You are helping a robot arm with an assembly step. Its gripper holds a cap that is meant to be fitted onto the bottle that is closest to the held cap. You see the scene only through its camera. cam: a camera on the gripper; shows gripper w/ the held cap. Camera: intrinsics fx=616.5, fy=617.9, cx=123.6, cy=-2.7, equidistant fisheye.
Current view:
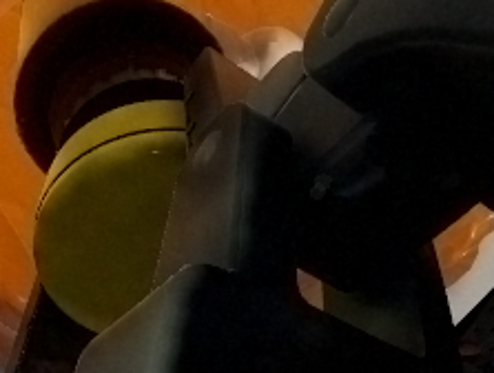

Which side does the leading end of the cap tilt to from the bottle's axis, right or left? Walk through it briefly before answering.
Leading end at [161, 206]
10 mm back along its center line: [164, 242]
If it were straight, that would be at [173, 240]
The difference has a component of 8.9 px left
At about 6.49 px/mm, that's 8.9 / 6.49 = 1.4 mm
Its tail end leans asin(1.4 / 10) = 8° that way, so its leading end points right
Answer: Right

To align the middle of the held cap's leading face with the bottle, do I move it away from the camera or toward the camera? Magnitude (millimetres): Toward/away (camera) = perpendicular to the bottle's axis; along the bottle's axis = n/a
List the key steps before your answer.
Leading end at [161, 206], bottle at [145, 158]
Gap along the axis ≈ 13.6 mm
Pushed straight on, it lands at [147, 168]
Its miss has a component of 9.3 px away from the camera
Scale that way ≈ 4.56 px/mm
Offset = 9.3 / 4.56 = 2.0 mm
Answer: 2.0 mm toward
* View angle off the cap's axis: 34°
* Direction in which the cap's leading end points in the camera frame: [0.00, -0.25, 0.97]
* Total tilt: 8°
